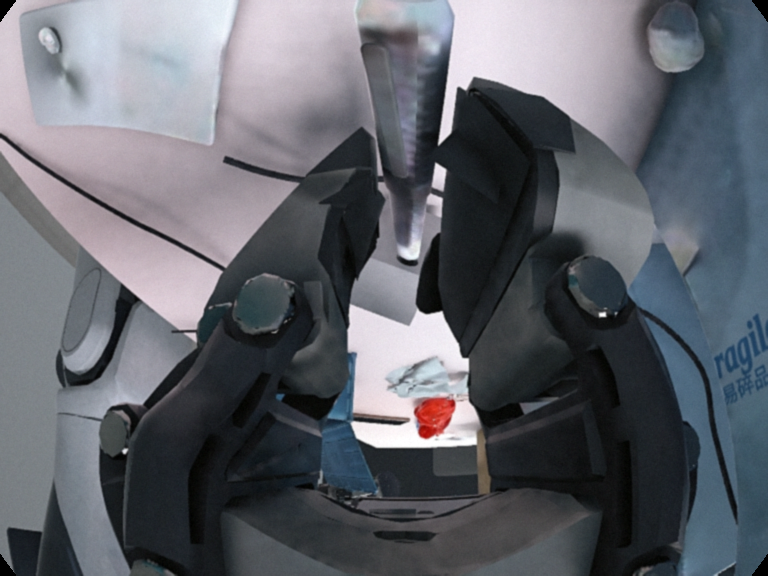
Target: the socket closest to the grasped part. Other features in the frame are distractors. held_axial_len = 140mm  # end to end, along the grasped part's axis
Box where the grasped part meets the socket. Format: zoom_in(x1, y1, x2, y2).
zoom_in(340, 170, 450, 280)
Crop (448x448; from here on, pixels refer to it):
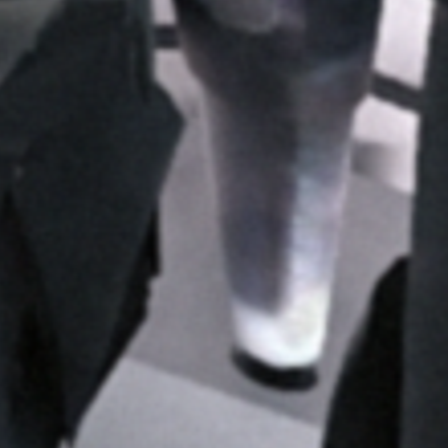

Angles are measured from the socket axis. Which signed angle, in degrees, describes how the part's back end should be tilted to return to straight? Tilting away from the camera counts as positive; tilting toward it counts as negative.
+28.4°

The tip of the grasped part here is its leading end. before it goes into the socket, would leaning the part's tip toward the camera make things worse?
no

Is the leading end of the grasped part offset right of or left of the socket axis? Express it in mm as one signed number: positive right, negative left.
0.0

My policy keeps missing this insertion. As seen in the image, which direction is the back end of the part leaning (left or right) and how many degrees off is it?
Left, 4.1 degrees

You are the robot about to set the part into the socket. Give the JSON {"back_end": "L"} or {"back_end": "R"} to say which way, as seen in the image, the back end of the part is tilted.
{"back_end": "L"}

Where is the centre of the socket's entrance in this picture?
(274, 366)

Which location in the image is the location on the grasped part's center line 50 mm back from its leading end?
(275, 233)

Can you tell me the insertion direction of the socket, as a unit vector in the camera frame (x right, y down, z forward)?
[-0.14, 0.54, 0.83]

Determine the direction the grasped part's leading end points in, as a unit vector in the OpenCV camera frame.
[0.08, 0.12, 0.99]

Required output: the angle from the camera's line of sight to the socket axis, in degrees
39.9°

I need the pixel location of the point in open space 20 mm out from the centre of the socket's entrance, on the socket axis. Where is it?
(308, 260)

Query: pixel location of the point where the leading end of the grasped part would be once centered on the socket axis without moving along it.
(277, 355)
